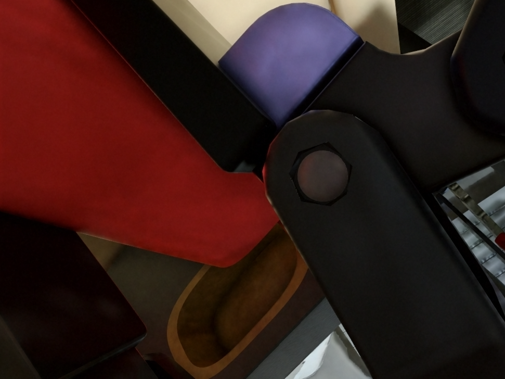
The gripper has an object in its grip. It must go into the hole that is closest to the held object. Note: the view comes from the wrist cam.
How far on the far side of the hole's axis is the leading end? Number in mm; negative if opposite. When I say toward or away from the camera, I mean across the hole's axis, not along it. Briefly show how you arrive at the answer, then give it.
Leading end at (261, 194), hole at (232, 293)
Gap along the axis ≈ 3.5 mm
Pushed straight in, it lands at (270, 197)
Its miss has a component of 20.6 px towards the camera
Scale that way ≈ 3.1 px/mm
Offset = 20.6 / 3.1 = 6.6 mm
Final answer: -6.6

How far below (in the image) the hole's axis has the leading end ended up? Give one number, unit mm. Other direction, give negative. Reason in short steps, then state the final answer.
Leading end at (261, 194), hole at (232, 293)
Gap along the axis ≈ 3.5 mm
Pushed straight in, it lands at (270, 197)
Its miss has a component of 101.9 px up in the image
Scale that way ≈ 4.05 px/mm
Offset = 101.9 / 4.05 = 25.2 mm
Final answer: -25.2

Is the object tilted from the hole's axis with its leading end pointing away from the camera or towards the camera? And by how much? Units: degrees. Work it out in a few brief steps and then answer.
If it were straight, the object would be seen about 39° from end-on
It's seen about 45° from end-on
Its tail end leans 45 - 39 = 6° away from the camera, so its leading end points towards the camera
Final answer: Towards, 6°

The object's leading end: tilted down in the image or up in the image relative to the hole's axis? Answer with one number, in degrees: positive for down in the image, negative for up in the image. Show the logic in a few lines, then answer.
Leading end at (261, 194)
50 mm back along its center line: (62, 110)
If it were straight, that would be at (69, 130)
The difference has a component of 22.8 px up in the image
At about 6.13 px/mm, that's 22.8 / 6.13 = 3.7 mm
Its tail end leans asin(3.7 / 50) = 4° that way, so its leading end points down in the image
Final answer: +4
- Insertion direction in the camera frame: [0.60, 0.23, 0.77]
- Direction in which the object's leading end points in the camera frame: [0.65, 0.30, 0.70]
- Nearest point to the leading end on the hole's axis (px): (222, 293)
